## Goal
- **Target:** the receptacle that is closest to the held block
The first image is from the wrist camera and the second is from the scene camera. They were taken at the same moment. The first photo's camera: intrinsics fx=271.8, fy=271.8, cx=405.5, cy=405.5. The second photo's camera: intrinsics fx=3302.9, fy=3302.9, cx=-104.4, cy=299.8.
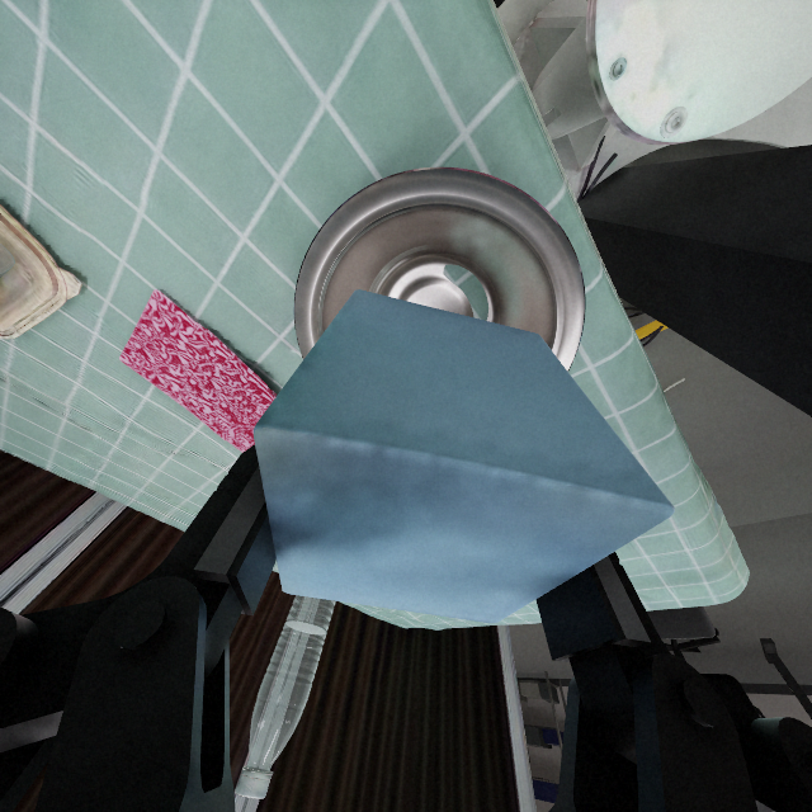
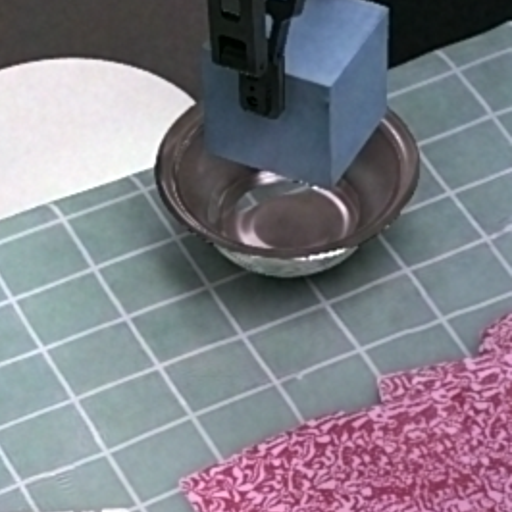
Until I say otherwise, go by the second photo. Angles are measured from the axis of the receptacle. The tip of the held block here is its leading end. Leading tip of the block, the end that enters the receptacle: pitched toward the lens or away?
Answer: Toward the lens
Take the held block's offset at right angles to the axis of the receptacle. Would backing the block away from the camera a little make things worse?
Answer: No
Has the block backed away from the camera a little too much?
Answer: No
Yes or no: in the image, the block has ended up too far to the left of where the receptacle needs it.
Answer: No
